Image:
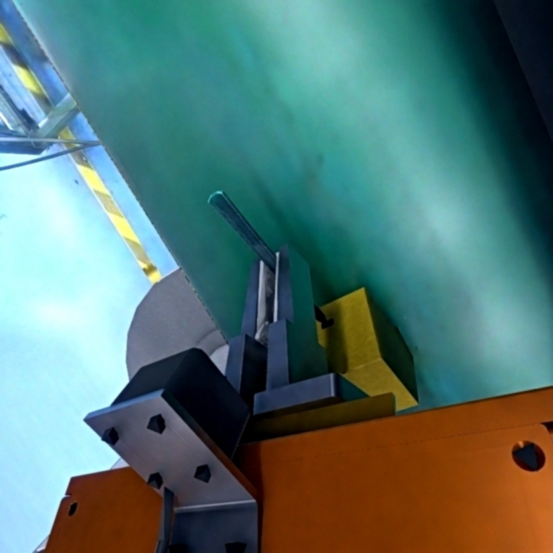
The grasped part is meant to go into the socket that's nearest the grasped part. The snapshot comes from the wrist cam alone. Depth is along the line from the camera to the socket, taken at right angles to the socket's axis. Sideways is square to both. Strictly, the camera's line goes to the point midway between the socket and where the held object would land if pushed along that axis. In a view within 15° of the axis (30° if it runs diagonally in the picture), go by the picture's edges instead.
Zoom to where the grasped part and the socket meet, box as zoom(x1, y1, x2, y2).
zoom(280, 270, 380, 370)
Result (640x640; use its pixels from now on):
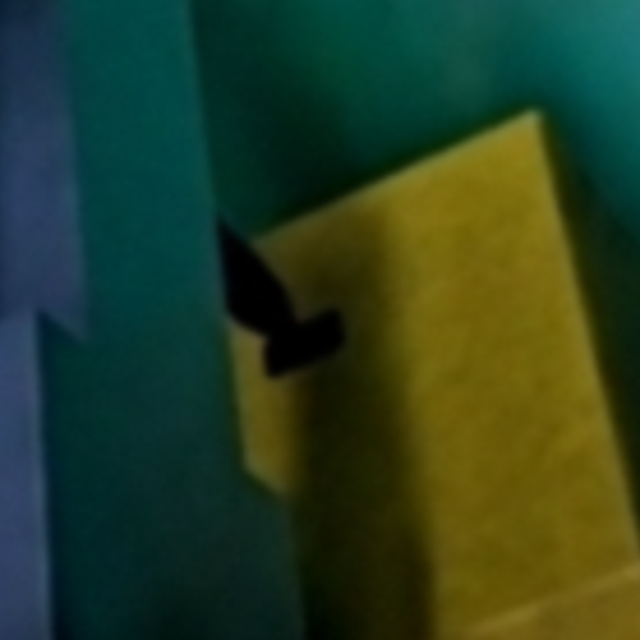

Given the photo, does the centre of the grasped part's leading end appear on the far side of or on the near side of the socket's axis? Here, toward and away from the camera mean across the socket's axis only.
Far side

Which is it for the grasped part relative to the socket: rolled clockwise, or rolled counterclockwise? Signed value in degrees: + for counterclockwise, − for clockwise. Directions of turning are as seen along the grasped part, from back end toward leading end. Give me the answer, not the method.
-1.2
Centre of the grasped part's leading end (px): (289, 337)
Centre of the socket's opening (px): (302, 344)
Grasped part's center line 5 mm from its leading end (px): (255, 297)
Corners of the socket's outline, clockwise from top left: (261, 340), (339, 306), (345, 348), (265, 382)
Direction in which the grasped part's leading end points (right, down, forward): [0.57, 0.65, 0.51]
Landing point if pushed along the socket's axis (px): (289, 337)
